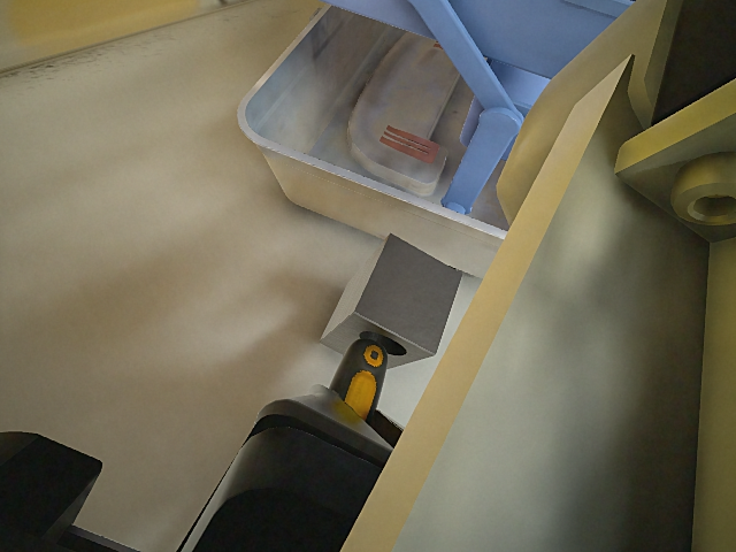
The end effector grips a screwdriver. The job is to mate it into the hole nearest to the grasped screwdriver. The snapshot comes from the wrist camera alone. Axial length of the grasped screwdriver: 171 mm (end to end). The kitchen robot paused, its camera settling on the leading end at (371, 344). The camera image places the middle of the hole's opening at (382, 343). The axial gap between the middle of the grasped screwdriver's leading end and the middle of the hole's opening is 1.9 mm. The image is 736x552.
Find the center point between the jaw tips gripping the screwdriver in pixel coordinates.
(340, 416)

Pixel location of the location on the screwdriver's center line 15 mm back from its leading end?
(358, 381)

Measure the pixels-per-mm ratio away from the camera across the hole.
0.8

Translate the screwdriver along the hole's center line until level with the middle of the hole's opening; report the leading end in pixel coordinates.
(373, 340)

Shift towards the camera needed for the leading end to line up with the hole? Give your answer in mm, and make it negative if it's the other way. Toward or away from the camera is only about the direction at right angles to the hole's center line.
0.5

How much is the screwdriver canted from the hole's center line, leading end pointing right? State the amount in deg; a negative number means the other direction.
-3

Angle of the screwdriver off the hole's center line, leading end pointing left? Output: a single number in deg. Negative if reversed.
3

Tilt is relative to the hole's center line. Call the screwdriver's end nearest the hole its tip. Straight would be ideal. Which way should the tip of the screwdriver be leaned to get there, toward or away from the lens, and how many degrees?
Toward the lens, 12°

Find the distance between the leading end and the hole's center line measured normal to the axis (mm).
3.7
